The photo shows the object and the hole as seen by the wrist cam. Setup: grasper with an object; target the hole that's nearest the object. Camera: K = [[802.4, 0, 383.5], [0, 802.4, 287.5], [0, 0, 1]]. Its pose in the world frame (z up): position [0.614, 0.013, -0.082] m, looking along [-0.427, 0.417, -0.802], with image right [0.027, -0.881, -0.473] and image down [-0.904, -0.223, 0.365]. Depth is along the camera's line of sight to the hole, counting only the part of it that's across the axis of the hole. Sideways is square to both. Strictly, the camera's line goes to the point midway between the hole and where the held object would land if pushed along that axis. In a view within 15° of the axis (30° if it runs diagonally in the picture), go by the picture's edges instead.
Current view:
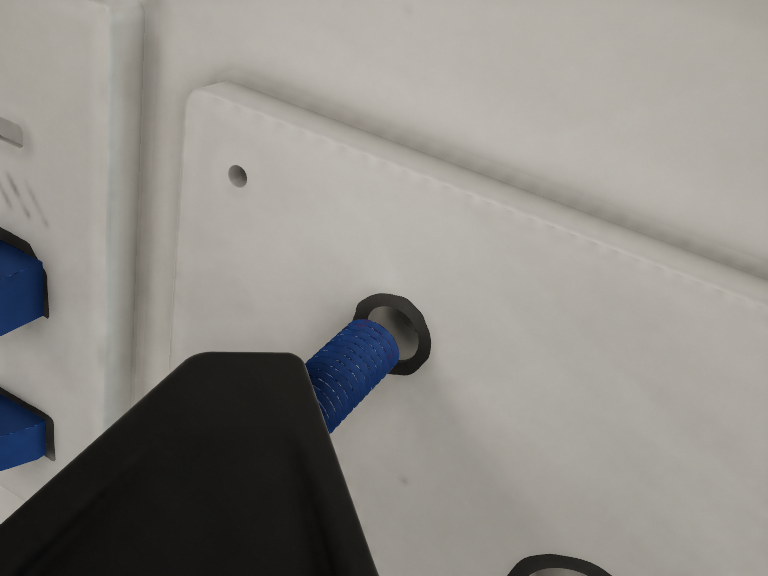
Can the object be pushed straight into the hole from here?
No. Swing the object's tail end 7 degrees nearer to the camera, pivoting on its leading end. Shift the object 0.6 mm toward the bottom of the picture and 4.5 mm further from the camera. Then push it straight in.

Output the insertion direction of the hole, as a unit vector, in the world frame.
[0.00, 0.00, -1.00]

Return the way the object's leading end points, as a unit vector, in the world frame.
[0.12, -0.06, -0.99]

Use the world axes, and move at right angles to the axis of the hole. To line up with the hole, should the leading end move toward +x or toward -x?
-x

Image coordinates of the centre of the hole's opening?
(390, 334)

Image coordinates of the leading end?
(372, 344)

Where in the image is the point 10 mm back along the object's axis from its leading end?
(327, 387)

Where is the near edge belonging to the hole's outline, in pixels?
(409, 318)

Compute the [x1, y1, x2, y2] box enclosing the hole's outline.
[363, 306, 418, 363]

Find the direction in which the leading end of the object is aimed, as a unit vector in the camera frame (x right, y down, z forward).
[0.52, -0.45, 0.72]

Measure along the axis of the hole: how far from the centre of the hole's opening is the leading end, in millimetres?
9.9 mm

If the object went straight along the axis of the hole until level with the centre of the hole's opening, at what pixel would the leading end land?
(406, 314)

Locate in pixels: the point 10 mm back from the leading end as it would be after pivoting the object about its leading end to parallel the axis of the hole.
(331, 380)

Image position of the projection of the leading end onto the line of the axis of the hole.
(355, 365)
